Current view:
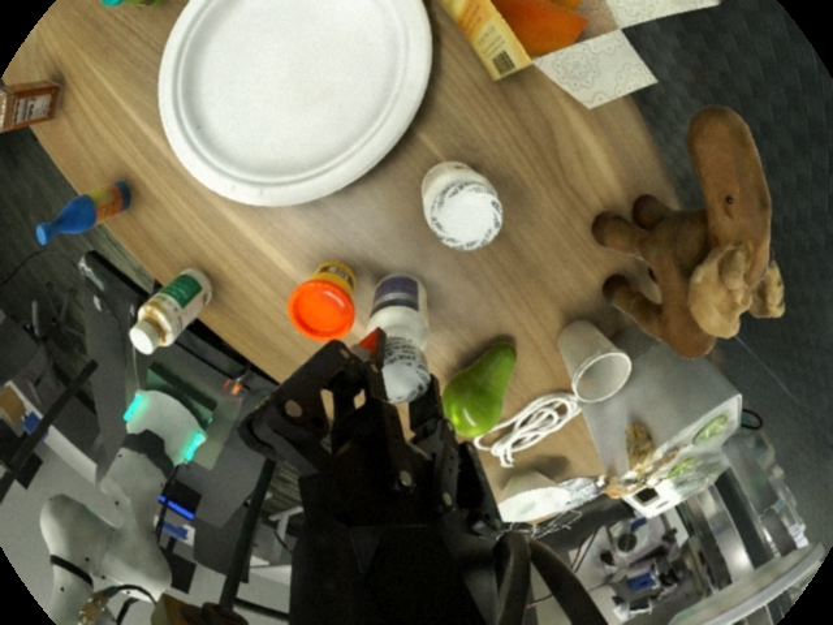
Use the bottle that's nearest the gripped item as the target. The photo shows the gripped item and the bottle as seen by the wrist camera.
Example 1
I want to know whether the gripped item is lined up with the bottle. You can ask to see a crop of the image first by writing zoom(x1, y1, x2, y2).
zoom(310, 290, 450, 430)
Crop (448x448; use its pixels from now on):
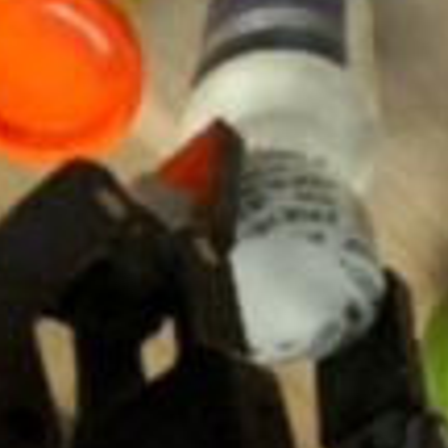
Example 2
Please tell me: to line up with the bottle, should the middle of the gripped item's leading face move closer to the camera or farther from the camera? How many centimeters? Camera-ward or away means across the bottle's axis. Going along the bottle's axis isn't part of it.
farther, 0.50 cm
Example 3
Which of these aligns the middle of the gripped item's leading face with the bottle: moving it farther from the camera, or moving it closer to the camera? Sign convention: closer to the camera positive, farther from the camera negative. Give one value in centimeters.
-0.50
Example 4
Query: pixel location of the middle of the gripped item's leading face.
(276, 233)
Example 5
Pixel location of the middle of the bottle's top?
(277, 205)
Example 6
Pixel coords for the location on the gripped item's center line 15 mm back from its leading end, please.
(274, 284)
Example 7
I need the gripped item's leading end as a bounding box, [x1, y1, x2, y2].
[180, 154, 372, 303]
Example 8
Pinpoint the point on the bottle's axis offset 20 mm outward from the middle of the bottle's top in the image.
(273, 269)
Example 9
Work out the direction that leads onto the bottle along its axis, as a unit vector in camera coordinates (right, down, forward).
[-0.01, -0.52, 0.85]
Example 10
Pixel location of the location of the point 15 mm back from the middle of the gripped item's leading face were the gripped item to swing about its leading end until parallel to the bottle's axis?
(274, 285)
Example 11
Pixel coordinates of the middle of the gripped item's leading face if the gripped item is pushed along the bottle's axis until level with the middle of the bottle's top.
(279, 186)
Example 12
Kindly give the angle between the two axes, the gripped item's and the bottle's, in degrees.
0.8°
